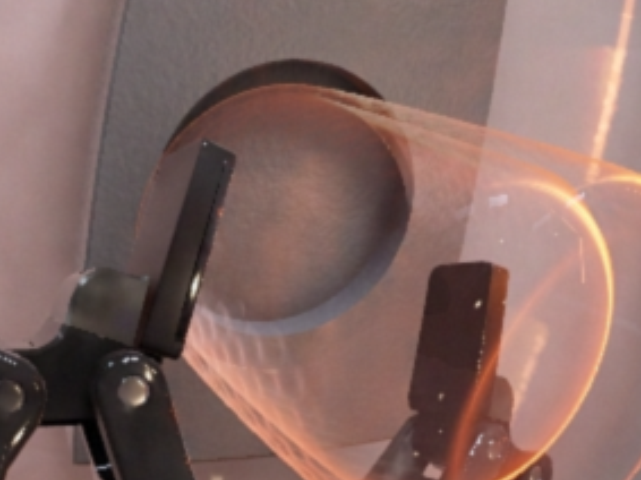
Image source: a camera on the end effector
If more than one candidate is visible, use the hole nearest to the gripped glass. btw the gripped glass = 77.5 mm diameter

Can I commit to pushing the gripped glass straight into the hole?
No. Swing the gripped glass's tail end 2 deg down in the image, pivoting on its leading end. Shift the gripped glass 8.2 mm right and 4.3 mm up in the image. Then slide it straight in.

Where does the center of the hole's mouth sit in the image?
(294, 204)

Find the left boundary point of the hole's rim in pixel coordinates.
(151, 221)

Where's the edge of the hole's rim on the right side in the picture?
(413, 187)

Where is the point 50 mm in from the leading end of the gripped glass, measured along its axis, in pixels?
(403, 304)

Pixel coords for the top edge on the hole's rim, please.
(293, 59)

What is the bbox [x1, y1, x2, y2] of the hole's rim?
[152, 59, 413, 336]

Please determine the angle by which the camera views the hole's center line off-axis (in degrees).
29 deg

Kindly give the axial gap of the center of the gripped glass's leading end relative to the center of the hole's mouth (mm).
13.2 mm

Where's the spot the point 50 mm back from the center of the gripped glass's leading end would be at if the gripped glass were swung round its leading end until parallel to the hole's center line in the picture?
(400, 315)

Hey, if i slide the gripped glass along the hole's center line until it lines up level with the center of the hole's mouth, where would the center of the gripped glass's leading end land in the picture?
(267, 223)

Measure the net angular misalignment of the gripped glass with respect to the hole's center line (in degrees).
2 deg
